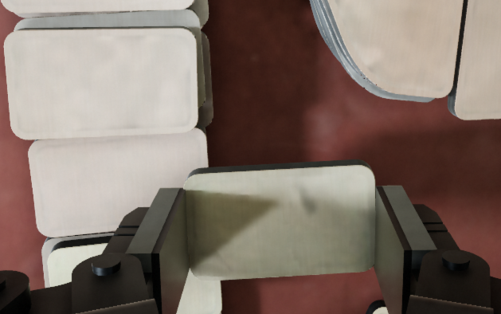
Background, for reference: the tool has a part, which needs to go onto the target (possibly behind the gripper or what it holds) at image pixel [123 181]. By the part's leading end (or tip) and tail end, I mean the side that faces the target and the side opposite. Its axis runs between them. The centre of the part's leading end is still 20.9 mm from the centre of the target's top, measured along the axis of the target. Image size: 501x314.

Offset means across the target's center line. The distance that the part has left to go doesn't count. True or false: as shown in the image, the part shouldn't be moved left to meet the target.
False
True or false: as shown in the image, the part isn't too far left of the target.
True
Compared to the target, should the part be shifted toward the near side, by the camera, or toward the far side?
Toward the near side, 5.5 mm.
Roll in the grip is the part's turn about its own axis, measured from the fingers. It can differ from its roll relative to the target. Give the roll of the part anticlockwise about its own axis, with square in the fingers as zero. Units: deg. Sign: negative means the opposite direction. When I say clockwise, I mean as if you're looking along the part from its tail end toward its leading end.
3
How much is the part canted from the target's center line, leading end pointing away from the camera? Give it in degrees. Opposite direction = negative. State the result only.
1
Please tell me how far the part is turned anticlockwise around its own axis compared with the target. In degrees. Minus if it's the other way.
1
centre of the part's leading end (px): [281, 216]
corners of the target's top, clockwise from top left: [25, 139], [206, 124], [213, 220], [38, 240]
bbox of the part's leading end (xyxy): [184, 158, 374, 272]
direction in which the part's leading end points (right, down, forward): [-0.03, -0.17, 0.98]
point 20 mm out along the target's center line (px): [115, 212]
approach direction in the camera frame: [-0.18, -0.19, 0.96]
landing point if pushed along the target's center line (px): [269, 185]
